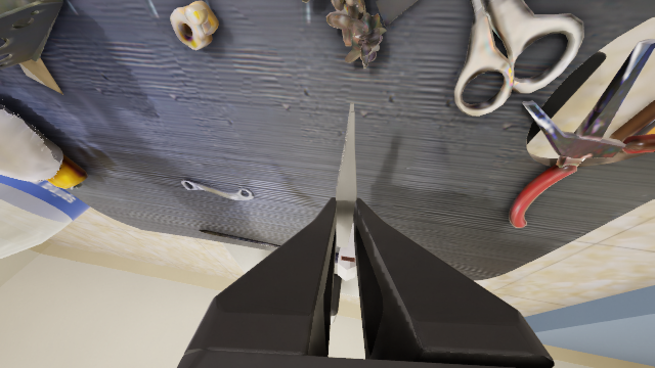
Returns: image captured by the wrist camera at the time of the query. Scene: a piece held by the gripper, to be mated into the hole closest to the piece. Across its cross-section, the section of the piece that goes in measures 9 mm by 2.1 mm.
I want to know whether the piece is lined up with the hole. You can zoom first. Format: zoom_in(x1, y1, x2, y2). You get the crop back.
zoom_in(310, 190, 420, 300)
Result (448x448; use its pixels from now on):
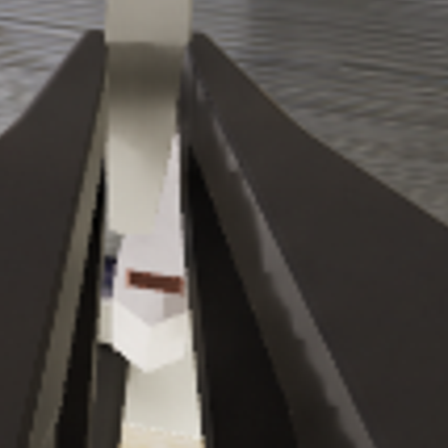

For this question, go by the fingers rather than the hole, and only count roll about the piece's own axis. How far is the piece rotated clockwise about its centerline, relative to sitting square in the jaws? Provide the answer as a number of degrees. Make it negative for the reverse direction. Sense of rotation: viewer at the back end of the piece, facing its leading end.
0.2

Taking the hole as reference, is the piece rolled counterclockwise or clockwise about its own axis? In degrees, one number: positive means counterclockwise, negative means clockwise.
6.9

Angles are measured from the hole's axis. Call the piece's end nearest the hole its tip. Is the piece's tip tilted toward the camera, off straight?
No.

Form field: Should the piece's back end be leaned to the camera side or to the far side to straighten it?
The back end should be leaned 5.1° to the far side.

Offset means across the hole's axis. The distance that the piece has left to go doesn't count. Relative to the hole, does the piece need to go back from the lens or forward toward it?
Forward toward the lens, 3 mm.

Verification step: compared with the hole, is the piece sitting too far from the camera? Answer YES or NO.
YES

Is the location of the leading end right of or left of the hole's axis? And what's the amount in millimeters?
Left, 5 mm

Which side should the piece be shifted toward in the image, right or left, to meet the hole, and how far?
Right, 5 mm

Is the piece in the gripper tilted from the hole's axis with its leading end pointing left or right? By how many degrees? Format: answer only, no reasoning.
Left, 0.8°

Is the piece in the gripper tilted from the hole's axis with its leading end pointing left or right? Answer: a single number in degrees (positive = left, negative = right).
0.8

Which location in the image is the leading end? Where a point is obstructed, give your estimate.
(132, 229)

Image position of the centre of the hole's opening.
(154, 281)

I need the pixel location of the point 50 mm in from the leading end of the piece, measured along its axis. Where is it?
(141, 95)

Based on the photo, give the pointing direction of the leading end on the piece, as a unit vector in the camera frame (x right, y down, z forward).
[0.03, 0.62, 0.78]

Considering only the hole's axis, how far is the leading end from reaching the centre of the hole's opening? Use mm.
16 mm

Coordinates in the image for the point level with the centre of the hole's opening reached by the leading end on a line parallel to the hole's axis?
(130, 265)
